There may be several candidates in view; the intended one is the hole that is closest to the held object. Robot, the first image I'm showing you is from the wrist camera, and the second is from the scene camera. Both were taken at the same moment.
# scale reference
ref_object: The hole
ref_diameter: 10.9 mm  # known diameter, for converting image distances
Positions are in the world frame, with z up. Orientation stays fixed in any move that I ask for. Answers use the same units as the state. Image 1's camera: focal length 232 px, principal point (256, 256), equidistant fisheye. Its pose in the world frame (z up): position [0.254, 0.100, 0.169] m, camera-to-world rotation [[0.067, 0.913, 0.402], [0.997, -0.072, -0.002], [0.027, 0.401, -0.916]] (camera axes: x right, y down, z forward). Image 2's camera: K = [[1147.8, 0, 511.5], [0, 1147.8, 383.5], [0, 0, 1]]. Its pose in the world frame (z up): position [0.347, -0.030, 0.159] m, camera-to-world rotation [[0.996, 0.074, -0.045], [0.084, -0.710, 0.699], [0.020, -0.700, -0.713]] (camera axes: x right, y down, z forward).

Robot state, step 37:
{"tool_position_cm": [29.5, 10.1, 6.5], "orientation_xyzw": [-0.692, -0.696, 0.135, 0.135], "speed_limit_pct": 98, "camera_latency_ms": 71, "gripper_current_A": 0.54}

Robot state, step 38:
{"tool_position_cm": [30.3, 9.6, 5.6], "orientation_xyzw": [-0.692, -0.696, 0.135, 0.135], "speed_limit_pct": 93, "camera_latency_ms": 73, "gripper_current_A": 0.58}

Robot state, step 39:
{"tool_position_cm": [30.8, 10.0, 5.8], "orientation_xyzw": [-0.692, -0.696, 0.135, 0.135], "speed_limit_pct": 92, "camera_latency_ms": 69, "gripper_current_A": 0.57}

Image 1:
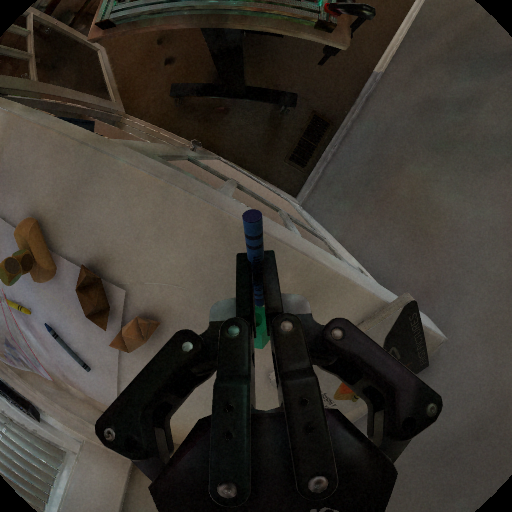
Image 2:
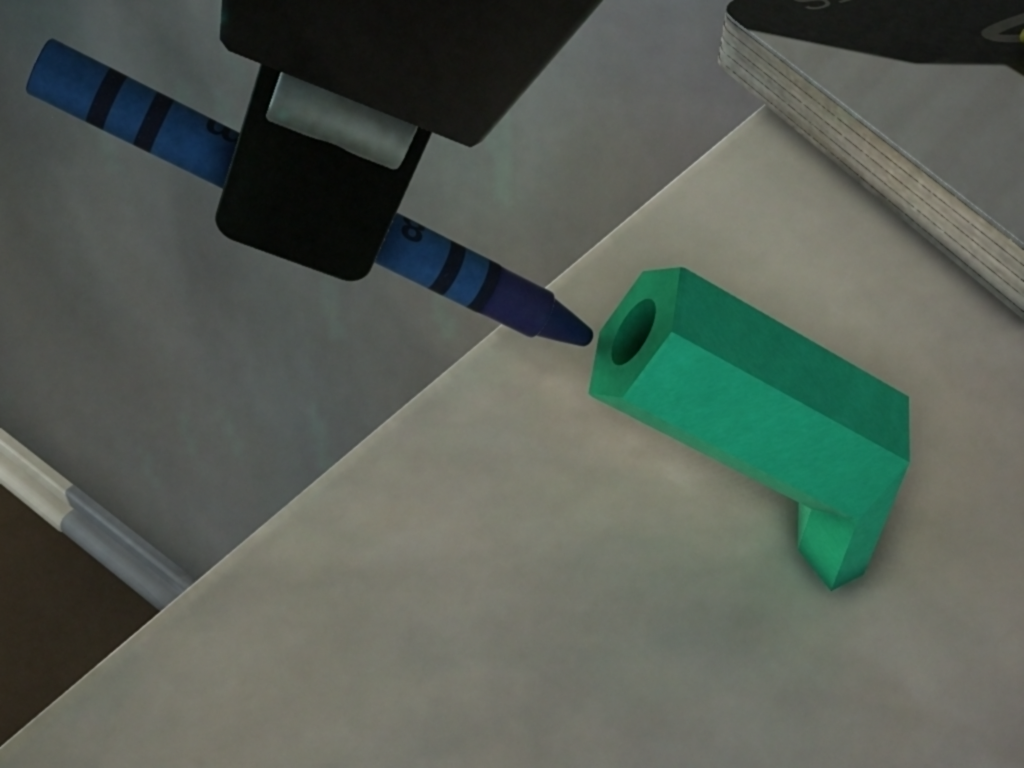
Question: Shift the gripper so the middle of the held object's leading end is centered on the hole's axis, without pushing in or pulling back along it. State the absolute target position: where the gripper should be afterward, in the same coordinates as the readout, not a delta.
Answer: [31.2, 9.6, 6.5]

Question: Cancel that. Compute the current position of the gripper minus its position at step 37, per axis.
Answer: [1.3, -0.1, -0.7]
